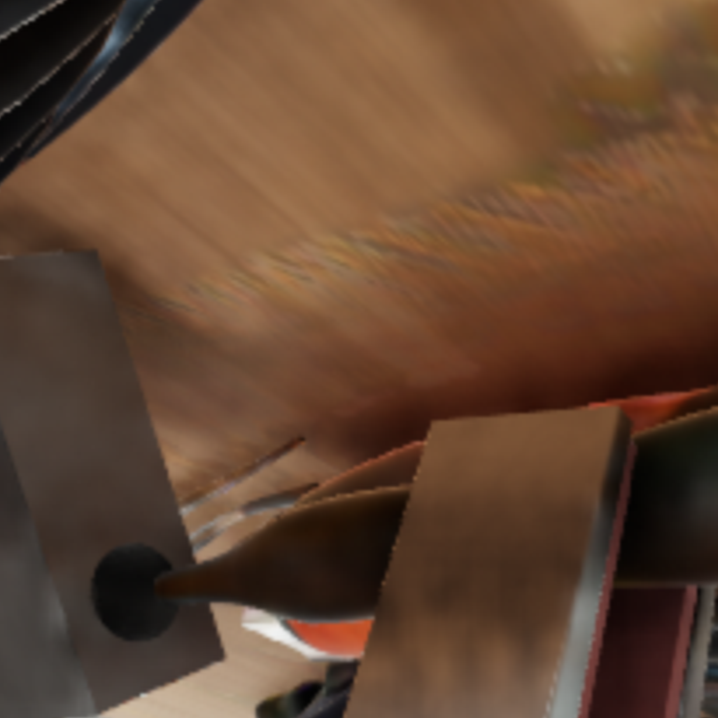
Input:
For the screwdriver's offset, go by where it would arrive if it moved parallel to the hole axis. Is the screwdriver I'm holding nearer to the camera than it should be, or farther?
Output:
It's farther than it should be.
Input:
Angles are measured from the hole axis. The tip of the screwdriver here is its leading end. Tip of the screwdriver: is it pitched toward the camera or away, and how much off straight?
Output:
Toward, 10°
